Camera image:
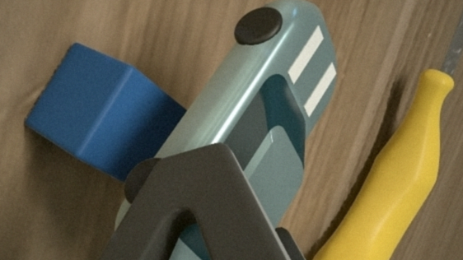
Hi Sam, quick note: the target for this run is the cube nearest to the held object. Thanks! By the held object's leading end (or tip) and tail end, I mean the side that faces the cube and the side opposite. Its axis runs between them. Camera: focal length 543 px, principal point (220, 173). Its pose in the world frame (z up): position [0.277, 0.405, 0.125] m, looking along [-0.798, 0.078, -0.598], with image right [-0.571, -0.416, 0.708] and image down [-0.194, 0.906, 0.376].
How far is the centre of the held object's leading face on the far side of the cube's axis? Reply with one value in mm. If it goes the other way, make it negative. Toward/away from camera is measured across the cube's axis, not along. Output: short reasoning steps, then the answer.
Leading end at (216, 136), cube at (137, 133)
Gap along the axis ≈ 19.5 mm
Pushed straight on, it lands at (162, 111)
Its miss has a component of 12.2 px farther from the camera
Scale that way ≈ 2.88 px/mm
Offset = 12.2 / 2.88 = 4.2 mm
Answer: 4.2
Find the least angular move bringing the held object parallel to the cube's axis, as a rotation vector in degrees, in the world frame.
[-6, 0, 0]
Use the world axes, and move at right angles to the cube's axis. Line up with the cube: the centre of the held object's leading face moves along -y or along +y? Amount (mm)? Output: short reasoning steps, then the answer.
Move down in the image ≈ 7.8 mm, along [0.06, 1.00, 0.00]
Move farther from the camera ≈ -4.2 mm, along [-1.00, 0.06, 0.00]
y: 7.8 × 1.0 + -4.2 × 0.06 = 7.5 mm
Answer: 7.5 mm +y
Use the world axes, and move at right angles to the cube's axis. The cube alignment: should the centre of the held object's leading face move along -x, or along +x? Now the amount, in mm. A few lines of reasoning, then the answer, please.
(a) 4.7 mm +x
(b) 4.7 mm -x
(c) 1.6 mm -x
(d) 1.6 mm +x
Move down in the image ≈ 7.8 mm, along [0.06, 1.00, 0.00]
Move farther from the camera ≈ -4.2 mm, along [-1.00, 0.06, 0.00]
x: 7.8 × 0.06 + -4.2 × -1.0 = 4.7 mm
Answer: a
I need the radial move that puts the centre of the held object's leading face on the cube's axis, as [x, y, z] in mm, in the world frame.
[4.7, 7.6, 0.0]
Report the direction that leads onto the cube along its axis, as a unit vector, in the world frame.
[0.00, 0.00, -1.00]
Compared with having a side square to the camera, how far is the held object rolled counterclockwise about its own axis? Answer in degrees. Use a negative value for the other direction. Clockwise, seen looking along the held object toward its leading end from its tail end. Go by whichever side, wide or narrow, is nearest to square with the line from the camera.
-25
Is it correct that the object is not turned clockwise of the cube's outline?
No
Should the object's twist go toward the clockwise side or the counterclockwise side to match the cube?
counterclockwise
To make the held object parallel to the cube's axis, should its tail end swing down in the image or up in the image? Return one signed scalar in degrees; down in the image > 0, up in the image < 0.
6
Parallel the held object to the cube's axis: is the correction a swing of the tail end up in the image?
No
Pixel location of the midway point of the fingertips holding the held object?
(229, 197)
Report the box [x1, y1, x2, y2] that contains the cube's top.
[74, 63, 192, 194]
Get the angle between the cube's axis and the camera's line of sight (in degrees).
44
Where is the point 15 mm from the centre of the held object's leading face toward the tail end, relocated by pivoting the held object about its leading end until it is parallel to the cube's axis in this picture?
(265, 159)
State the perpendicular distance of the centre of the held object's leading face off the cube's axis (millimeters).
8.9
